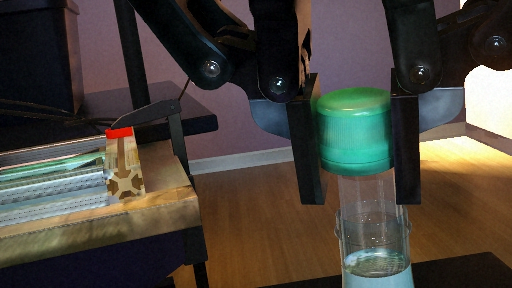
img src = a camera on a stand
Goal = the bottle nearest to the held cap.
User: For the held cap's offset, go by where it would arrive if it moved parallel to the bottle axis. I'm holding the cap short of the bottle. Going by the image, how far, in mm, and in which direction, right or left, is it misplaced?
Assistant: 2.4 mm, left

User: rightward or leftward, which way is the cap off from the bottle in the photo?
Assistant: leftward

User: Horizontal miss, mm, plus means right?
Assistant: -2.4 mm

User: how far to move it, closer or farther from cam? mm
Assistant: farther, 2.8 mm

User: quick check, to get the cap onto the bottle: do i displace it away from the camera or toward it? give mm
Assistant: away from the camera, 2.8 mm

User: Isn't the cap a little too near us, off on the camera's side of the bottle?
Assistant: Yes

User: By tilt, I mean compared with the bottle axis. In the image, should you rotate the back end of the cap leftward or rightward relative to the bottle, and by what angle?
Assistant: Leftward, 2°

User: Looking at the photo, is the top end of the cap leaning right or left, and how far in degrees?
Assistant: Right, 2°

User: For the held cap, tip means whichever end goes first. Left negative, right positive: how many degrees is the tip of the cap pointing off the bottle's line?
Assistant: -2°

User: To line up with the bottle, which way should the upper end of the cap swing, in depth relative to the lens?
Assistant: Away from the lens
